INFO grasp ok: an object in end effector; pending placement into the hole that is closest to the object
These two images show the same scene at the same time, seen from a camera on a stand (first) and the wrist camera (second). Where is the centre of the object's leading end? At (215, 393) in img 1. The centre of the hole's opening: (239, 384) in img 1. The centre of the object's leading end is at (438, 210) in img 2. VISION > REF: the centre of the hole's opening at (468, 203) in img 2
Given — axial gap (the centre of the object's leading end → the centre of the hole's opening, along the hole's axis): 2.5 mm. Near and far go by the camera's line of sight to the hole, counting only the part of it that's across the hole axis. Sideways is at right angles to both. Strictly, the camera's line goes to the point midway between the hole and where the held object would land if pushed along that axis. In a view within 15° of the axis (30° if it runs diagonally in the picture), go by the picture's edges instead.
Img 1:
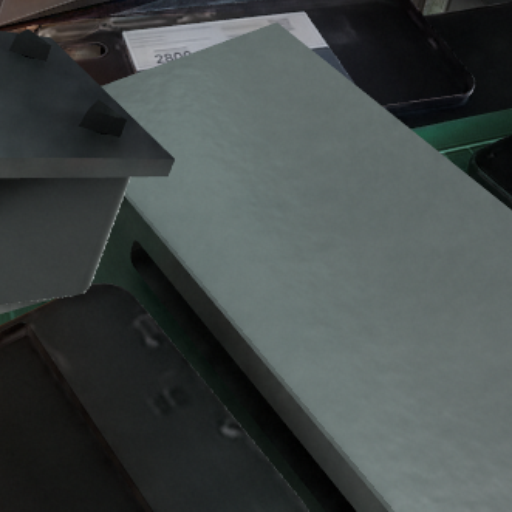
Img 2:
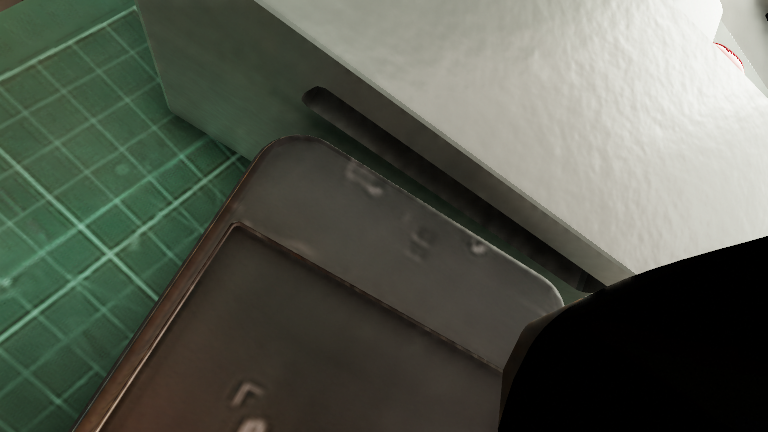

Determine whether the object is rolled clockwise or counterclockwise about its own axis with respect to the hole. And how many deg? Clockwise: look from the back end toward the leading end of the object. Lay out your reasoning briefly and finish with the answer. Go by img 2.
Across its leading end, its midline runs from (307, 128) to (554, 283)
Matched to the hole, that would run from (309, 123) to (546, 283)
So it's rolled about 5° counterclockwise
Answer: 5 degrees counterclockwise

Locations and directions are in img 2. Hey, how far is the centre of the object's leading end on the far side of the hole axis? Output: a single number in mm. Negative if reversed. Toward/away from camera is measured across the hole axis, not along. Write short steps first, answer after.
Img 2: leading end at (438, 210), hole at (468, 203)
Img 1: leading end at (215, 393), hole at (239, 384)
Let g be the gap along the axis, d the offset away from img 2's camera, and s the offset to the right in img 2
s ≈ -4.6 mm
In img 2 it looks 3.6 mm out along the axis: 0.91 g + 0.41 d + 0.01 s = 3.6
In img 1 it looks -0.8 mm across the axis (down is positive): 0.72 d + 0.69 s = -0.8
Solving: g = 2.5 mm, d = 3.3 mm
Answer: +3.3

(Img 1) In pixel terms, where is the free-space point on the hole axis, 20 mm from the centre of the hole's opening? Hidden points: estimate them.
(139, 444)

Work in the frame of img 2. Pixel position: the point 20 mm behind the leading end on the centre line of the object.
(393, 303)

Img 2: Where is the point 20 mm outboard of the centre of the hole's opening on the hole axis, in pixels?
(424, 299)

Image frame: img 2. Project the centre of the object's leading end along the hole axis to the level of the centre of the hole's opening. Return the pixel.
(443, 200)

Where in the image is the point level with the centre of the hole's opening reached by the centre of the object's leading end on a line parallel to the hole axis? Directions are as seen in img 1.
(227, 386)
